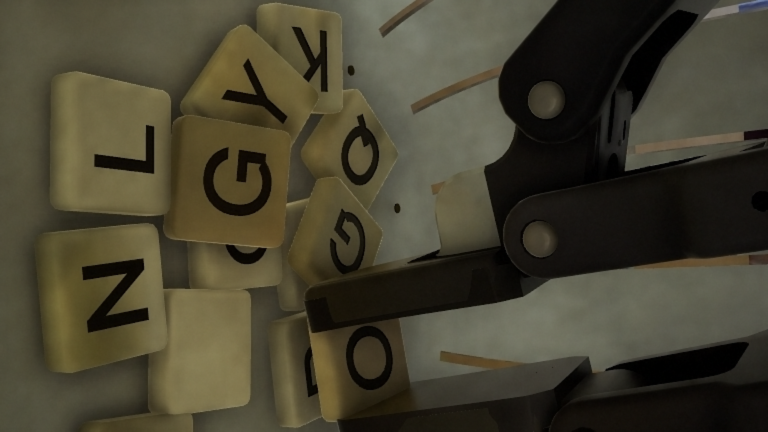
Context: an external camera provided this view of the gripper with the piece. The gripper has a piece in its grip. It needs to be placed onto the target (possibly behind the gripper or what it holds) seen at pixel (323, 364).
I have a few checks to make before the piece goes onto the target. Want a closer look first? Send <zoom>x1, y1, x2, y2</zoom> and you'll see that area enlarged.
<zoom>170, 162, 440, 432</zoom>
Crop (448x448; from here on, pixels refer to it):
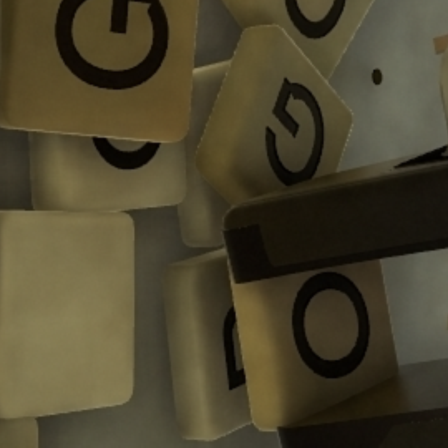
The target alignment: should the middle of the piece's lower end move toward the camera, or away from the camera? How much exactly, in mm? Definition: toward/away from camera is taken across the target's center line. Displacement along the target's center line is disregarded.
2.7 mm away
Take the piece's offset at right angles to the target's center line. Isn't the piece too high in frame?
Yes
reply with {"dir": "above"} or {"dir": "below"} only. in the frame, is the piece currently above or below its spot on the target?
{"dir": "above"}
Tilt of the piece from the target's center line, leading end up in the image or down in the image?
Down
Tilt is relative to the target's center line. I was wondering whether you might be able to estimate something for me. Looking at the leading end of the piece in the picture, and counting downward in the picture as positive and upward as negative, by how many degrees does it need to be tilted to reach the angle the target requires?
-6°
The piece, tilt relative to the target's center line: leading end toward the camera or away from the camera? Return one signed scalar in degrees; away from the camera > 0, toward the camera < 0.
11
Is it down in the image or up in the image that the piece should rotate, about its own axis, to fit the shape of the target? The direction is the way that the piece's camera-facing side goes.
Down
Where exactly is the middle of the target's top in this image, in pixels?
(254, 335)
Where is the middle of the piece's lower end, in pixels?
(301, 326)
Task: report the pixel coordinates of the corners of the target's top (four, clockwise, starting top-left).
(191, 266), (294, 234), (310, 398), (209, 446)
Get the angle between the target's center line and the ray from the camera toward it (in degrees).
54
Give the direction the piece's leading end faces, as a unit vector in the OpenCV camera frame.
[-0.73, 0.19, 0.66]
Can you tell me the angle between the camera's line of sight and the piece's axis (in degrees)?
45
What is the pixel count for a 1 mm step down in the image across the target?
9.3
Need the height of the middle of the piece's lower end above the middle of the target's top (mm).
8.1
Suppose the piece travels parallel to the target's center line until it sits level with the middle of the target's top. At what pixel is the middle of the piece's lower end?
(239, 324)
